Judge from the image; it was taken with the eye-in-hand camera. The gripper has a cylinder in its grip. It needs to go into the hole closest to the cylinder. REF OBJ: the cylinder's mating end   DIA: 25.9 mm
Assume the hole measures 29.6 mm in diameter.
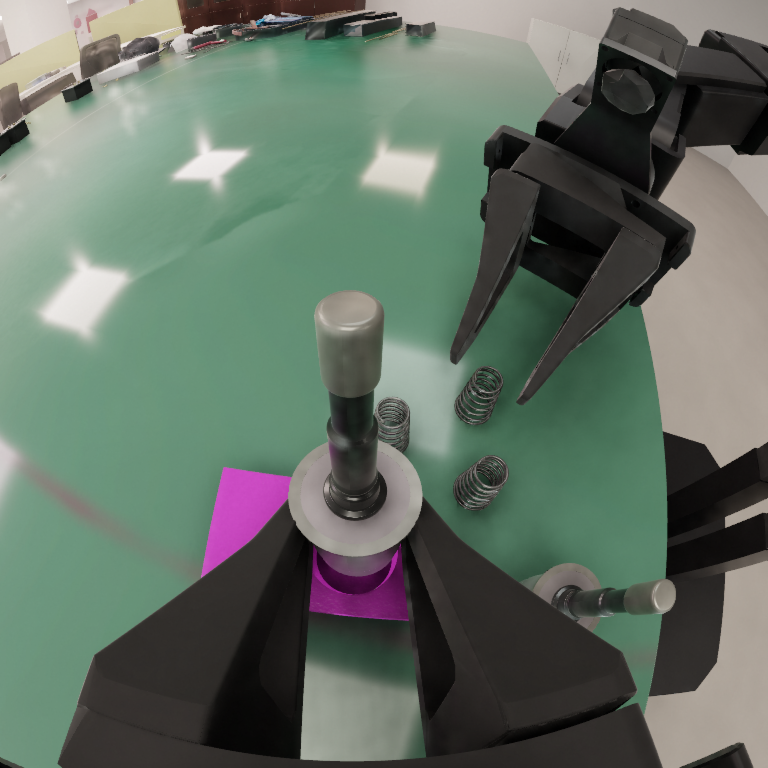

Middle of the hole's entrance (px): (352, 550)
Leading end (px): (357, 538)
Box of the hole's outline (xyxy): [306, 506, 397, 594]
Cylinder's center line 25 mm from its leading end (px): (355, 505)
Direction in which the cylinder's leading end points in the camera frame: [-0.04, 0.67, 0.74]
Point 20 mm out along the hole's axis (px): (350, 542)
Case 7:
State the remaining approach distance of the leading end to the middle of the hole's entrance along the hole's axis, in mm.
Unclear from nearly end-on: probably 3 to 17 mm. A look from the side would help.
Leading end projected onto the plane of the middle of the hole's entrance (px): (357, 542)
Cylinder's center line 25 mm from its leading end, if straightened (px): (356, 523)
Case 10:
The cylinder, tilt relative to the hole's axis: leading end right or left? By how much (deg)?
0°
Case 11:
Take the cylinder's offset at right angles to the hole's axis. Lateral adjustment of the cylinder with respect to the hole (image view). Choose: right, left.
Left
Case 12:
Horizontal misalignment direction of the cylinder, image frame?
right
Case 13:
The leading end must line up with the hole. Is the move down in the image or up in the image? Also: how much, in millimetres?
3 mm down
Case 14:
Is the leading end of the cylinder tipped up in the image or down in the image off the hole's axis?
Down
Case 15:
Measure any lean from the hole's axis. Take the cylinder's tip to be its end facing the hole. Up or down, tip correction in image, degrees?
Up 11°
